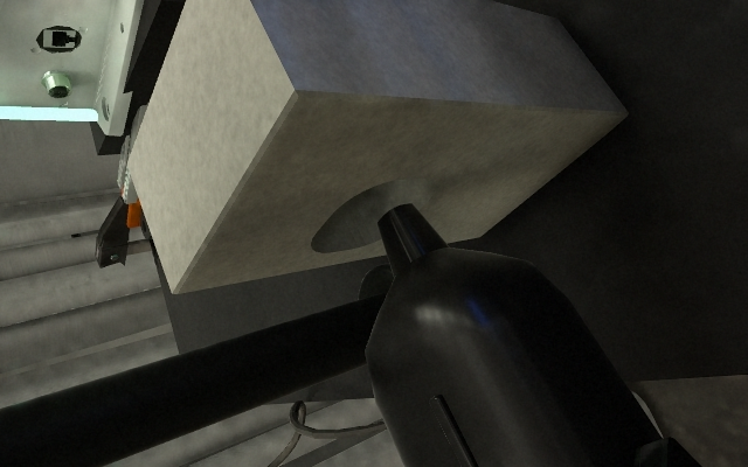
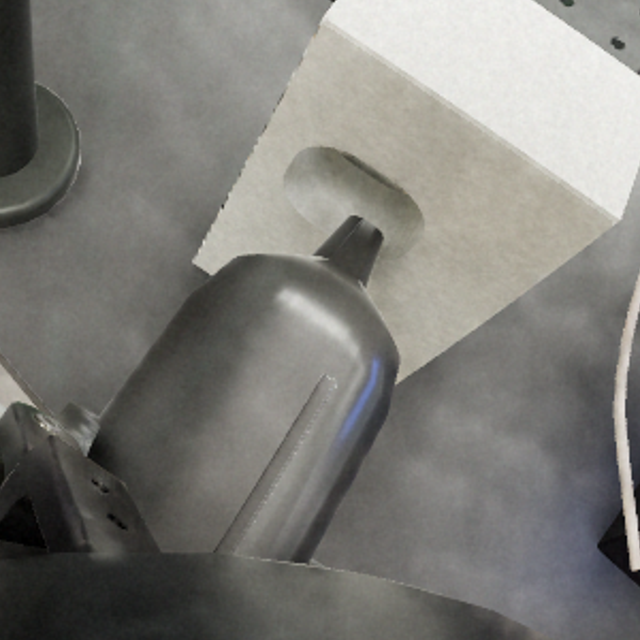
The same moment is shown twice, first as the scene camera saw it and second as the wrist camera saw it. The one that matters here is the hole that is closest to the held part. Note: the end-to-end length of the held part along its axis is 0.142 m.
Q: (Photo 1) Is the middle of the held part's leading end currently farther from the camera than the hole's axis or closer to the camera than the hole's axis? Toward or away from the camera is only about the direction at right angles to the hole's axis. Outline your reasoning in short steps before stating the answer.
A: Photo 1: leading end at (395, 214), hole at (374, 217)
Photo 2: leading end at (363, 231), hole at (351, 205)
Let g be the gap along the axis, d the offset away from photo 1's camera, and s the offset to the right in photo 1
s ≈ 5.0 mm
In photo 1 it looks 1.7 mm out along the axis: 0.93 g + 0.36 d - 0.01 s = 1.7
In photo 2 it looks 5.1 mm across the axis (right is positive): -0.74 d + 0.68 s = 5.1
Solving: g = 2.8 mm, d = -2.3 mm
Final answer: Closer
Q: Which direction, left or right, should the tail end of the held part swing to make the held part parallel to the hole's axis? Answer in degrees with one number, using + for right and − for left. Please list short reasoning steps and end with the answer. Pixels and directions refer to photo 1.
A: Leading end at (395, 214)
50 mm back along its center line: (501, 407)
If it were straight, that would be at (498, 409)
The difference has a component of 4.0 px right
At about 4.69 px/mm, that's 4.0 / 4.69 = 0.9 mm
Its tail end leans asin(0.9 / 50) = 1° that way, so its leading end points left
Final answer: -1
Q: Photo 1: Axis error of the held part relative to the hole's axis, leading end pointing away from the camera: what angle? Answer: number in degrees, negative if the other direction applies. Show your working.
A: If it were straight, the held part would be seen about 70° from end-on
It's seen about 71° from end-on
Its tail end leans 71 - 70 = 1° farther from the camera, so its leading end points closer to the camera
Final answer: -1
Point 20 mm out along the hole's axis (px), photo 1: (410, 287)
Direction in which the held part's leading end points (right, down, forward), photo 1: [-0.44, -0.84, 0.32]
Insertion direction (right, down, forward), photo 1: [-0.43, -0.84, 0.34]
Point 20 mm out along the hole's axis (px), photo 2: (308, 274)
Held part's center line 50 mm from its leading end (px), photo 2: (246, 420)
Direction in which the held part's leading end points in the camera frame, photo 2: [0.50, -0.67, 0.55]
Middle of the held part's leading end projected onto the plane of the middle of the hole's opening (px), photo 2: (368, 222)
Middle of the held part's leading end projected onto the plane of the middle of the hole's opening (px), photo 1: (390, 205)
